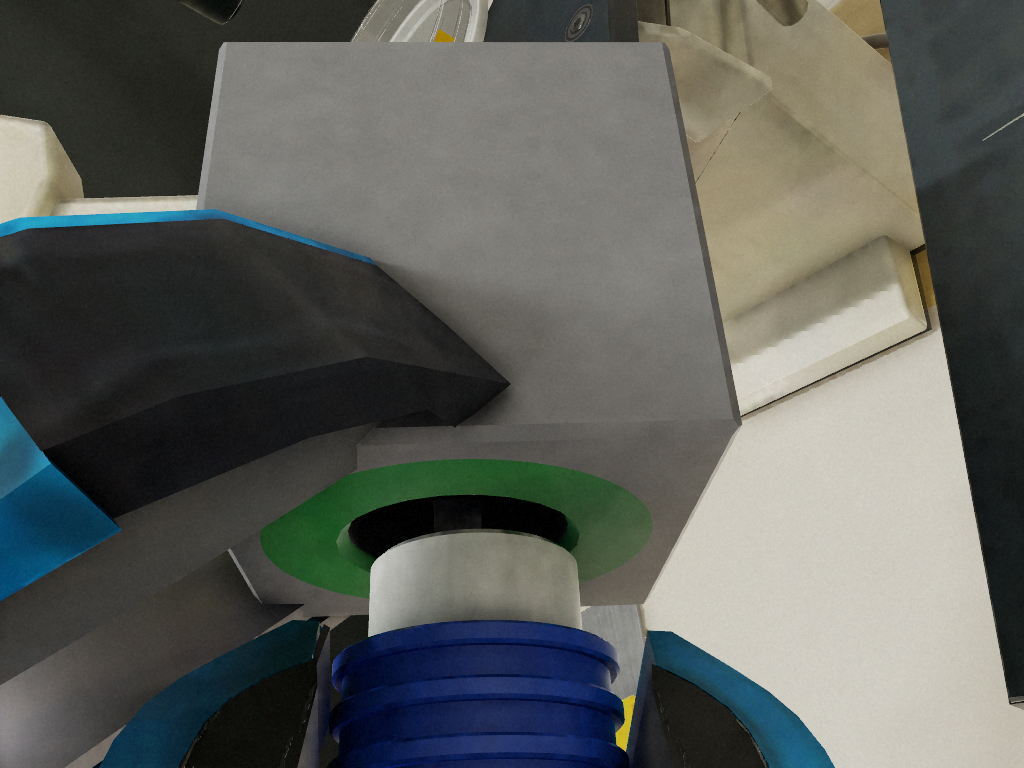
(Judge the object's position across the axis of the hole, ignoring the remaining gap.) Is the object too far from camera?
Yes
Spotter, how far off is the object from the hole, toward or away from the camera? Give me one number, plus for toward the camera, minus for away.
-7 mm
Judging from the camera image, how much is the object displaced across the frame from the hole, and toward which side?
2 mm toward the right
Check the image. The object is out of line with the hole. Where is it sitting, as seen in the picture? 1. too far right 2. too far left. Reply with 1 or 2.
1
